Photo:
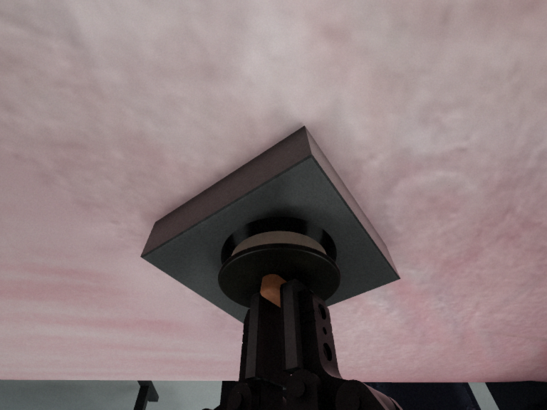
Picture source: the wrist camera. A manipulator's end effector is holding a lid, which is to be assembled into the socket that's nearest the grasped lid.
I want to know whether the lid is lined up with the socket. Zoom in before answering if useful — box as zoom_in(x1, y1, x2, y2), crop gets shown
zoom_in(190, 110, 410, 330)
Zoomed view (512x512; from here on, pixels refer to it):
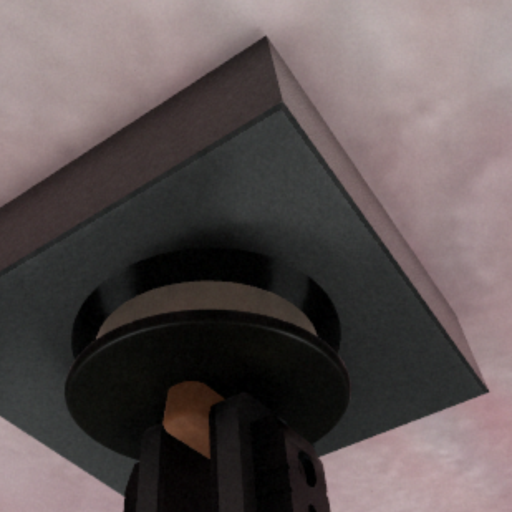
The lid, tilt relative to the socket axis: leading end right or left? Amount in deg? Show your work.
Leading end at (206,351)
20 mm back along its center line: (208,434)
If it were straight, that would be at (210,429)
The difference has a component of 2.6 px left
At about 5.01 px/mm, that's 2.6 / 5.01 = 0.5 mm
Its back end leans asin(0.5 / 20) = 1° that way, so its leading end points right
Answer: Right, 1 deg
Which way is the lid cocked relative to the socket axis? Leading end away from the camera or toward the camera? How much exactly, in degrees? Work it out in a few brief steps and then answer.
If it were straight, the lid would be seen about 50° from end-on
It's seen about 55° from end-on
Its back end leans 55 - 50 = 5° away from the camera, so its leading end points toward the camera
Answer: Toward, 5 deg
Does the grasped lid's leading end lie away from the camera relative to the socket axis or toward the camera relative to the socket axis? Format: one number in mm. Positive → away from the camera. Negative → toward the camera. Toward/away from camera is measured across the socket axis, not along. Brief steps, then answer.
Leading end at (206,351), socket at (206,347)
Gap along the axis ≈ 3.0 mm
Pushed straight in, it lands at (206,340)
Its miss has a component of 7.3 px toward the camera
Scale that way ≈ 2.91 px/mm
Offset = 7.3 / 2.91 = 2.5 mm
Answer: -2.5
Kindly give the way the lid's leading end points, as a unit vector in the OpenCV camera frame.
[0.00, -0.70, 0.71]
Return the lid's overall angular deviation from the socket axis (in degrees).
5 deg
